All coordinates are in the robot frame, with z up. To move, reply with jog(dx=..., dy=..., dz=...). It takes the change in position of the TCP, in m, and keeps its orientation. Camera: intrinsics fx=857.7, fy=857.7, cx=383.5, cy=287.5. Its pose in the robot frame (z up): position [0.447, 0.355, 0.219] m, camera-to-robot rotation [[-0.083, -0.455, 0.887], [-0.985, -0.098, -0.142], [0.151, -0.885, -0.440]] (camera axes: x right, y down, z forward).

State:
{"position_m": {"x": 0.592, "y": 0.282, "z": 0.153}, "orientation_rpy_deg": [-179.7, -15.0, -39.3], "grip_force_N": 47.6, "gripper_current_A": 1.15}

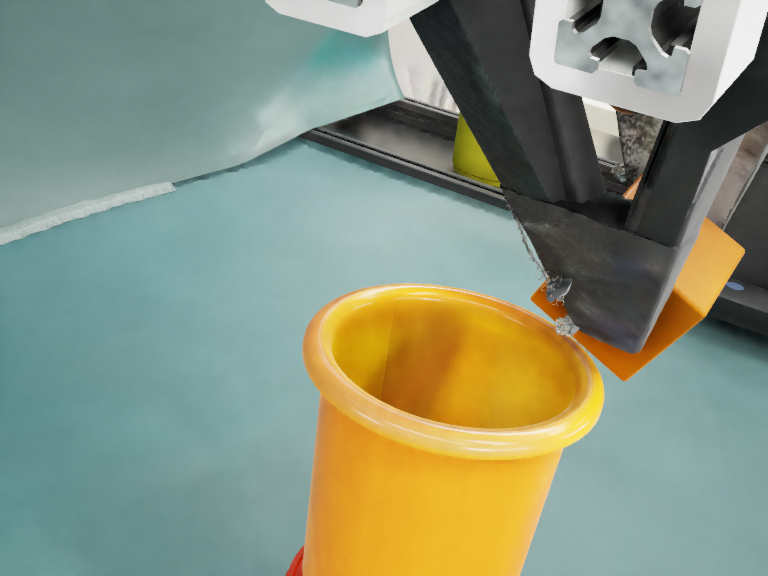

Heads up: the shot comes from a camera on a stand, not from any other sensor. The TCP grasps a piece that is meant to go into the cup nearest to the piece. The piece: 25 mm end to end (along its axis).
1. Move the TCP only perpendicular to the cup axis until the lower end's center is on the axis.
jog(dx=-0.008, dy=0.030, dz=0.000)

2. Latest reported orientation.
[-179.7, -15.0, -39.3]
